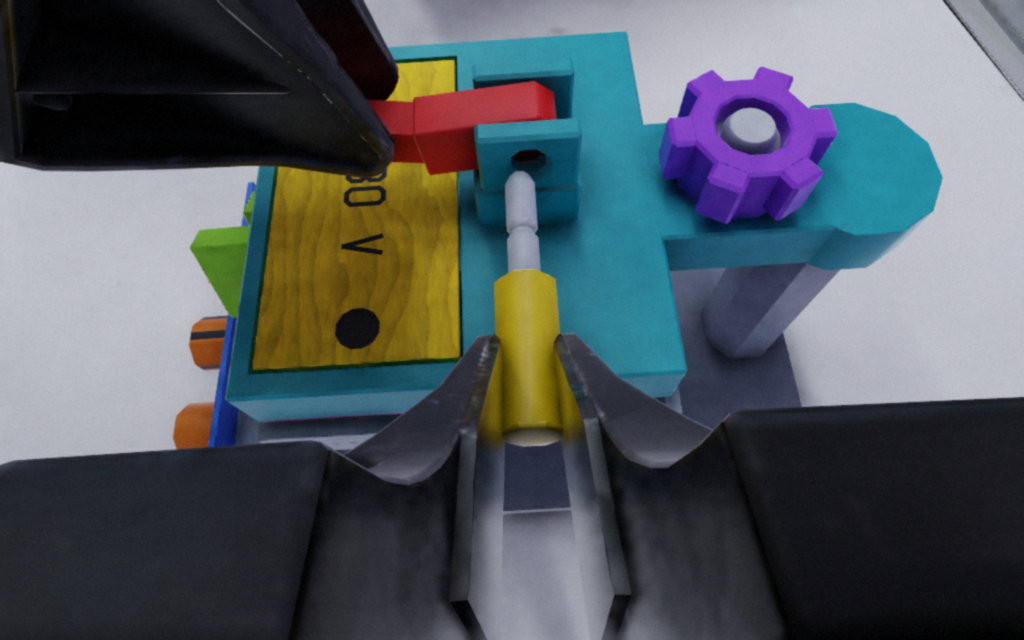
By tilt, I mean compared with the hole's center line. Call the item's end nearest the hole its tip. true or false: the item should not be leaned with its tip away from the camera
true
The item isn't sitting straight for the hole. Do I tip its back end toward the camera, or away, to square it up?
Away
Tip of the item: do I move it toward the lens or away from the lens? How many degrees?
Toward the lens, 3°
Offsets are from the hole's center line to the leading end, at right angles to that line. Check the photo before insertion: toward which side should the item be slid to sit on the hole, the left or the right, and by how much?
The right, 2.9 mm
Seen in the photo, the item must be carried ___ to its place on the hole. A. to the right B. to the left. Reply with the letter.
A
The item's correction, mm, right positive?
2.9 mm
